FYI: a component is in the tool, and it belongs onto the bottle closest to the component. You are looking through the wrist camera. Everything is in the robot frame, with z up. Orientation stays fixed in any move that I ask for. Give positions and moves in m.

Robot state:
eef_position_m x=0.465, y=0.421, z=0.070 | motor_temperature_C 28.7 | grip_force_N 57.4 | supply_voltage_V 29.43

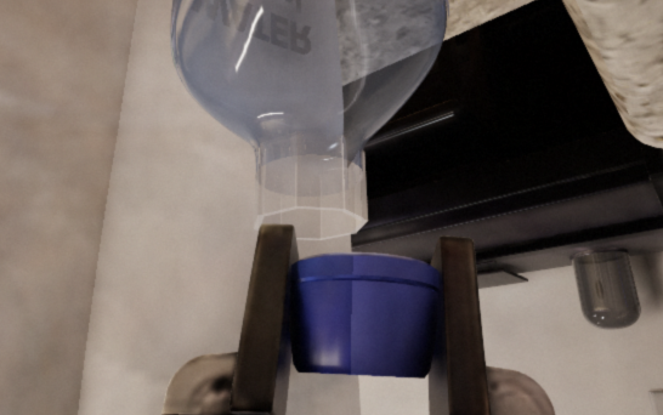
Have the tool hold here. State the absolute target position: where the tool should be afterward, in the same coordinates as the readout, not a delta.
x=0.465, y=0.421, z=0.070

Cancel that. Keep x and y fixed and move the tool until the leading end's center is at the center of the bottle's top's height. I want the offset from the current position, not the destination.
x=0.000, y=0.000, z=-0.011
